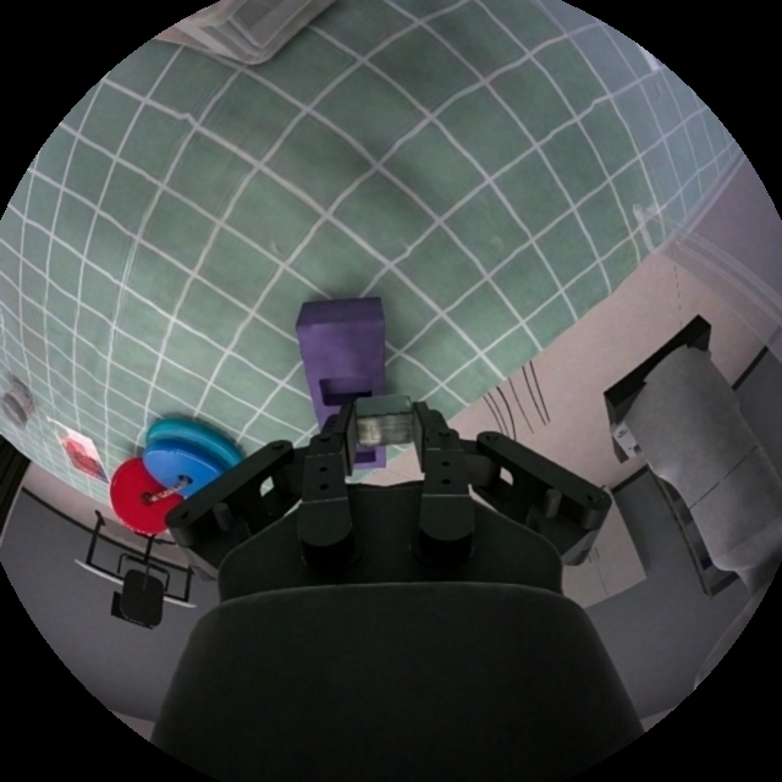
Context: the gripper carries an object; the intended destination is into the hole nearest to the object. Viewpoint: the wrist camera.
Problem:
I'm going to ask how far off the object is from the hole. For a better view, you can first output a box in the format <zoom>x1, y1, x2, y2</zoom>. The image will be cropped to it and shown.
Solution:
<zoom>220, 270, 450, 500</zoom>
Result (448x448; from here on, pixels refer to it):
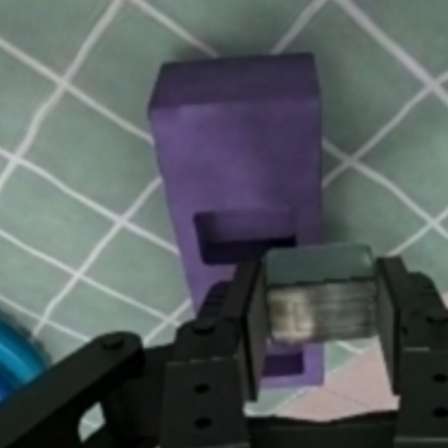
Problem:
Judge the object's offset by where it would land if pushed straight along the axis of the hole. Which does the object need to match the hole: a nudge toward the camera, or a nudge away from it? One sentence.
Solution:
It needs a nudge away from the camera.
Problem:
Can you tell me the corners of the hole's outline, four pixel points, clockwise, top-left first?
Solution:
[191, 212], [295, 205], [298, 259], [203, 266]
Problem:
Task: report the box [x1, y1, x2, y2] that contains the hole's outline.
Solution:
[191, 205, 298, 266]
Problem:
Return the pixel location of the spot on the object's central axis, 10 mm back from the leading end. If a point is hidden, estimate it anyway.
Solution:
[321, 295]
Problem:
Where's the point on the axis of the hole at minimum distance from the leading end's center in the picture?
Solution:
[247, 282]
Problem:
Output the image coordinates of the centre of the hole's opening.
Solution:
[247, 237]
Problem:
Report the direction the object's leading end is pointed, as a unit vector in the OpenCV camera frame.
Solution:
[-0.08, -0.53, 0.84]
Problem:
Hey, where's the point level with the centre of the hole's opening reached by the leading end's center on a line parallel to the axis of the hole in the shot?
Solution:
[313, 229]
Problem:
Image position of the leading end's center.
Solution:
[318, 274]
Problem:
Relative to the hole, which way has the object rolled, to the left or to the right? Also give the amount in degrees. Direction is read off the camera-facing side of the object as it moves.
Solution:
2° left
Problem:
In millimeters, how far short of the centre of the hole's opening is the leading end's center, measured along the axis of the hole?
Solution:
19.9 mm
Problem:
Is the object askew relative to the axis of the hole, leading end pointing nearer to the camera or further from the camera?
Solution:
further
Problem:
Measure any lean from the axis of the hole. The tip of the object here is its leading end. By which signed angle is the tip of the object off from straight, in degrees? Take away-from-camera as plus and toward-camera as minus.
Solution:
+11°
